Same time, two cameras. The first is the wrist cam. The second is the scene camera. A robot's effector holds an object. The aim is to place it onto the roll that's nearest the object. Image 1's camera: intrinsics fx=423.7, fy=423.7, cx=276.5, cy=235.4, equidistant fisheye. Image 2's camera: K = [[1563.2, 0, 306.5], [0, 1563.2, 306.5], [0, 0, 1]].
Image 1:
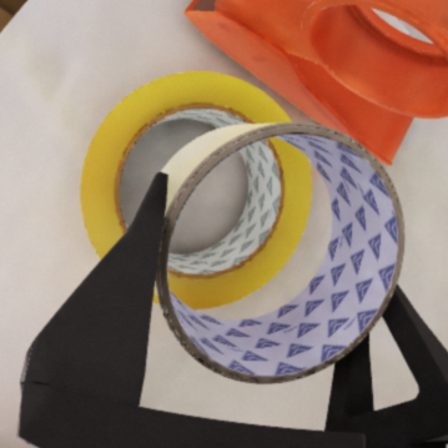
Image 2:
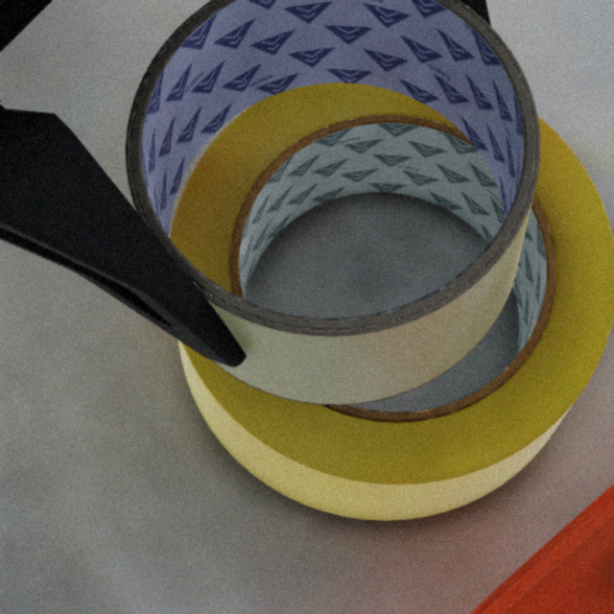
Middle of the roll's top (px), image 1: (203, 192)
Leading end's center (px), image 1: (247, 230)
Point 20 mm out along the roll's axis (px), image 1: (215, 195)
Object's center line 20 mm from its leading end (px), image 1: (265, 243)
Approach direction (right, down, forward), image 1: [-0.40, -0.16, 0.90]
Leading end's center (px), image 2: (336, 231)
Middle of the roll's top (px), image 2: (393, 262)
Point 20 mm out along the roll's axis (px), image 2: (399, 232)
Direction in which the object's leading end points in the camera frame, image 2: [0.04, 0.36, 0.93]
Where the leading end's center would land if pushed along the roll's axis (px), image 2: (331, 280)
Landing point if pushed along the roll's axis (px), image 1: (223, 219)
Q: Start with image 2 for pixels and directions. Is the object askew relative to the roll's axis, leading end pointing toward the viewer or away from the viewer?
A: Toward
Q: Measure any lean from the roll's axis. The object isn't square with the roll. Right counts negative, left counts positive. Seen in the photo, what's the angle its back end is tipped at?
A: 3.8°
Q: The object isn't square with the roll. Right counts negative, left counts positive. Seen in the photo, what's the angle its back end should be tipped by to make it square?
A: -3.8°
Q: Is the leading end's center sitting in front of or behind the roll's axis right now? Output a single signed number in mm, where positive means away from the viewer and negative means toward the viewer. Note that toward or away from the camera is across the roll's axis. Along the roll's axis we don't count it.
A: -7
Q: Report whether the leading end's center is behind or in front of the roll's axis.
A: In front
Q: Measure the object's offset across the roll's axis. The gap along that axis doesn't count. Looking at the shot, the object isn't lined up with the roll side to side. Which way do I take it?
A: Right
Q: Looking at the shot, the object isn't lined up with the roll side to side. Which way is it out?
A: Left
